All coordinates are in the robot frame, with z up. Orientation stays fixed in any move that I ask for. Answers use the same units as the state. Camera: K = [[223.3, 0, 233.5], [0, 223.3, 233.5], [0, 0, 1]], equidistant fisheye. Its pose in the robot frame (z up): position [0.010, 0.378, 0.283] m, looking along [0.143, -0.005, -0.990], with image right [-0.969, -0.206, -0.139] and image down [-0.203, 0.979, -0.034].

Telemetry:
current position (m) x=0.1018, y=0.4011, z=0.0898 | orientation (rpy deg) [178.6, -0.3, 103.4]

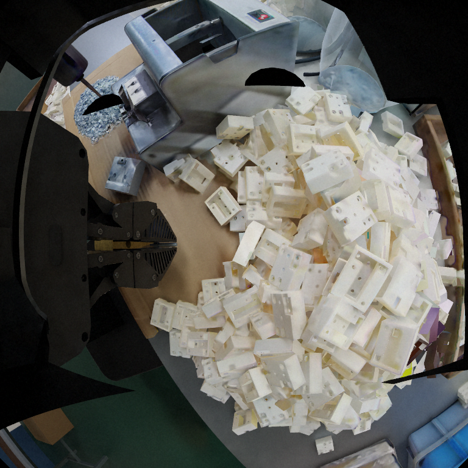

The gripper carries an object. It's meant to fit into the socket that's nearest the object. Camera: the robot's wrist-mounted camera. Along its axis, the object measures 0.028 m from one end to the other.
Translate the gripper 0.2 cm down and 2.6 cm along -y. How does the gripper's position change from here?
x=0.0000, y=-0.0260, z=-0.0020
